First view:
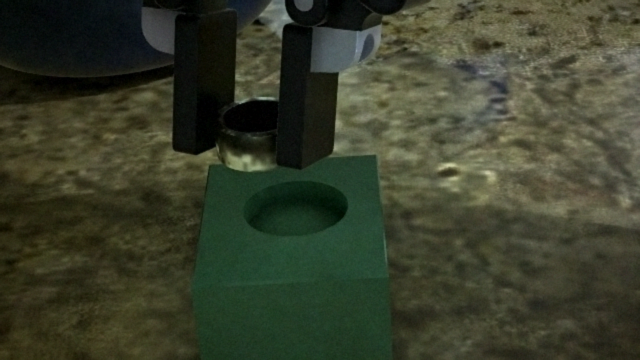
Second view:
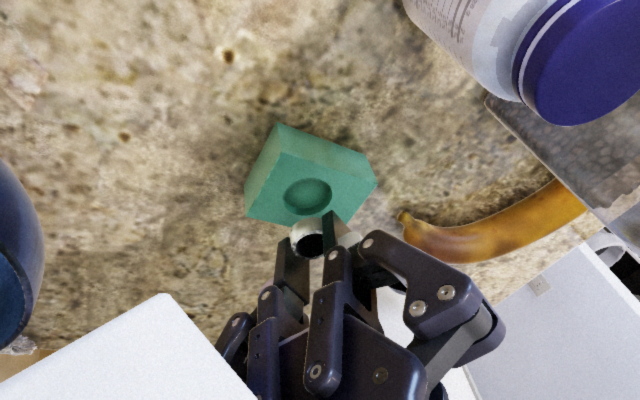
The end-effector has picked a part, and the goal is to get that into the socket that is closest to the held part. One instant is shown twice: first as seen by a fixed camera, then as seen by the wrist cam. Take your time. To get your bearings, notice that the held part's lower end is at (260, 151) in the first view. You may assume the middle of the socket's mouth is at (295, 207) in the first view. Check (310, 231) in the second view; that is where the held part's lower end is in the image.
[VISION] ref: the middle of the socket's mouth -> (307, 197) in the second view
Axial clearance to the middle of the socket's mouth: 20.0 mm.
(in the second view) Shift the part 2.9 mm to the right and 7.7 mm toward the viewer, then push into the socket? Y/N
Yes. It's already straight, so go ahead.
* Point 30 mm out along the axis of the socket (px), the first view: (286, 113)
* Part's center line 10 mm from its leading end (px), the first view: (257, 118)
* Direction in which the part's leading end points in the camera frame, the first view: [0.06, 0.87, 0.49]
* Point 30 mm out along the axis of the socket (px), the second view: (316, 234)
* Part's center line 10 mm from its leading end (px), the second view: (313, 244)
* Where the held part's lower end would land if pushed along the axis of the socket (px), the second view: (305, 207)
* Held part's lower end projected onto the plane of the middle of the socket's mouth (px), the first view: (267, 213)
